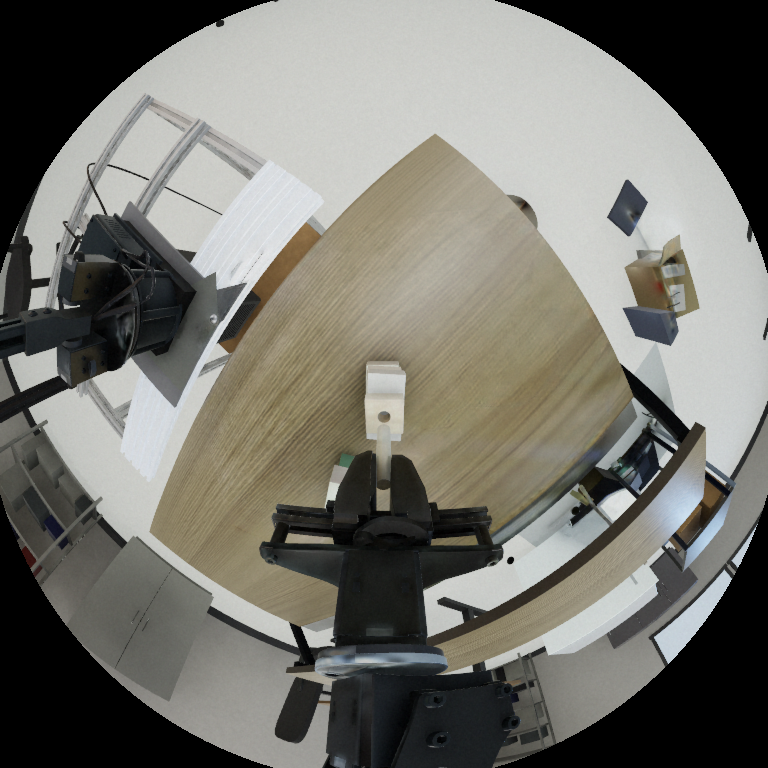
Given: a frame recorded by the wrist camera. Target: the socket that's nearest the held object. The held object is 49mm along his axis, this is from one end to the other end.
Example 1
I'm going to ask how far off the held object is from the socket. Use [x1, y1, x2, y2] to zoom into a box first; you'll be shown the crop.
[340, 390, 440, 490]
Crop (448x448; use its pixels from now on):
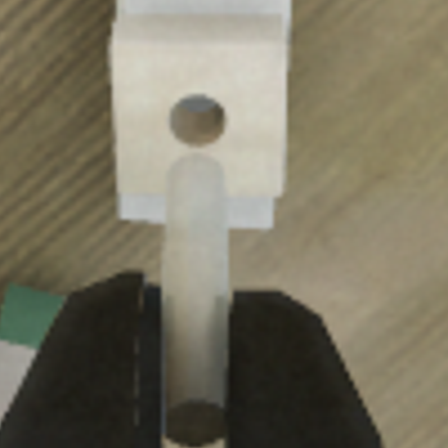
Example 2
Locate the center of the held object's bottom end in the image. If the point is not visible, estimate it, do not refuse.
x=196, y=177
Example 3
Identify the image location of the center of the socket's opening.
x=197, y=121
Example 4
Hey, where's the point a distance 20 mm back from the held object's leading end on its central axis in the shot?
x=195, y=265
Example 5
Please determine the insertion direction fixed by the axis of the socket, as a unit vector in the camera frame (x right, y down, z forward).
[0.01, -0.30, 0.95]
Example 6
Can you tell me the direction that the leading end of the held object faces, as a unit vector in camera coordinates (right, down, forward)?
[0.00, -0.46, 0.89]
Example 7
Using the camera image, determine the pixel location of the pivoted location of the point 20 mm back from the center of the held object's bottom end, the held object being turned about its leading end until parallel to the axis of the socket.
x=195, y=245
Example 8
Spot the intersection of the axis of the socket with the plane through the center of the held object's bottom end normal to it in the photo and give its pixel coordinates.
x=196, y=206
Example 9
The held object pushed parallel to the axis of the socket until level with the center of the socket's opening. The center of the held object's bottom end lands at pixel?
x=197, y=95
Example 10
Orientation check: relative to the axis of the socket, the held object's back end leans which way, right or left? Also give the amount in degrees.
0°
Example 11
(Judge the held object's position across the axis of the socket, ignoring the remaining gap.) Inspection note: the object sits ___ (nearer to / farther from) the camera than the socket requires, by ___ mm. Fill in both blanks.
Nearer to, 4.9 mm
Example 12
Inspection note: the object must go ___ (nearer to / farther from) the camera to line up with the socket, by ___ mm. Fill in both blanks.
Farther from, 4.9 mm
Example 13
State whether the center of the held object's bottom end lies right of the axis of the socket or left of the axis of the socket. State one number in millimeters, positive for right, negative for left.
-0.1
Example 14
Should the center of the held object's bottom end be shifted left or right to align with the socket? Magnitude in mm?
Right, 0.1 mm
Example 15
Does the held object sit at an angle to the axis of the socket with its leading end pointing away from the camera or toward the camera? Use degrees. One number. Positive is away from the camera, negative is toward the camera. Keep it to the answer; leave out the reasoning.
-10
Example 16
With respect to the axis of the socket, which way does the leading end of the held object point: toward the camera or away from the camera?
Toward
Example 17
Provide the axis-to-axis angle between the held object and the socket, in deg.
10°
